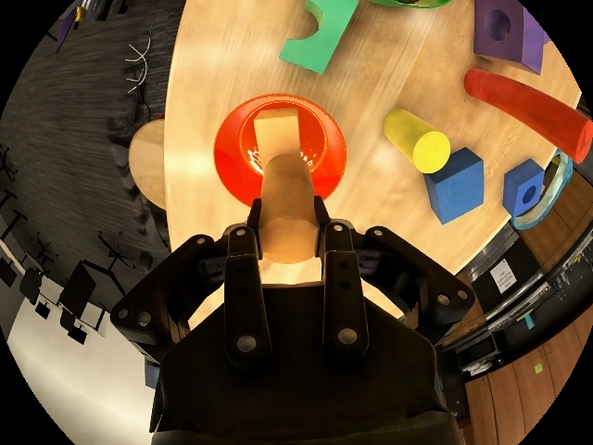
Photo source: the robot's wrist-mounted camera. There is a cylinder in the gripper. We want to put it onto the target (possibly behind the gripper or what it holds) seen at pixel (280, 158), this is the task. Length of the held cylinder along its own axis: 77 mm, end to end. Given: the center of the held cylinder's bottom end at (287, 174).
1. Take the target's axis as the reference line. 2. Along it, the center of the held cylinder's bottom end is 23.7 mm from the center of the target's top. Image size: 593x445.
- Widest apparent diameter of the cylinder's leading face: 46 px
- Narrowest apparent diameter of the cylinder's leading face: 40 px
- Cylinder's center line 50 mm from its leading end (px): (288, 212)
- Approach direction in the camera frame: [0.01, -0.66, 0.75]
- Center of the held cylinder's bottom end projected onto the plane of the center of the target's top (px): (288, 162)
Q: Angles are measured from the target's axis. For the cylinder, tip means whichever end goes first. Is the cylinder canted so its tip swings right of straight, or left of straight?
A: Left
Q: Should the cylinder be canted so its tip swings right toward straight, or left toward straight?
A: Right
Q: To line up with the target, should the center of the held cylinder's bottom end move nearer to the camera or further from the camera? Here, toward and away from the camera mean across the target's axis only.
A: Nearer
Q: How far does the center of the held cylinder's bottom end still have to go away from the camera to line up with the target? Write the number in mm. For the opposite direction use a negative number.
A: -3.0
